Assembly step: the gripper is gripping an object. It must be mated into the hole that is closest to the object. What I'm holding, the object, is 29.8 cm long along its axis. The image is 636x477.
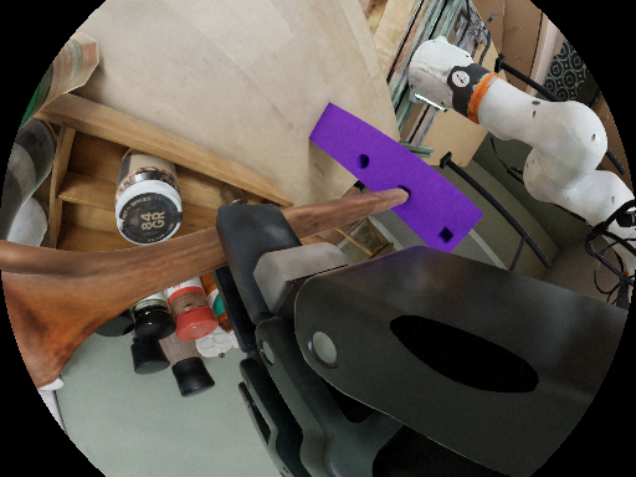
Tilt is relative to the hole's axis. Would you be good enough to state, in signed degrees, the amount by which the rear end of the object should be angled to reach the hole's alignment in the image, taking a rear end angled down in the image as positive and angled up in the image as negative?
-8°
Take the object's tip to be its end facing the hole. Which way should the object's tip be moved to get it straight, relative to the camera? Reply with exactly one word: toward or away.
toward
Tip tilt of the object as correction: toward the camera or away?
As correction, the tip should be tilted 4° toward the camera.
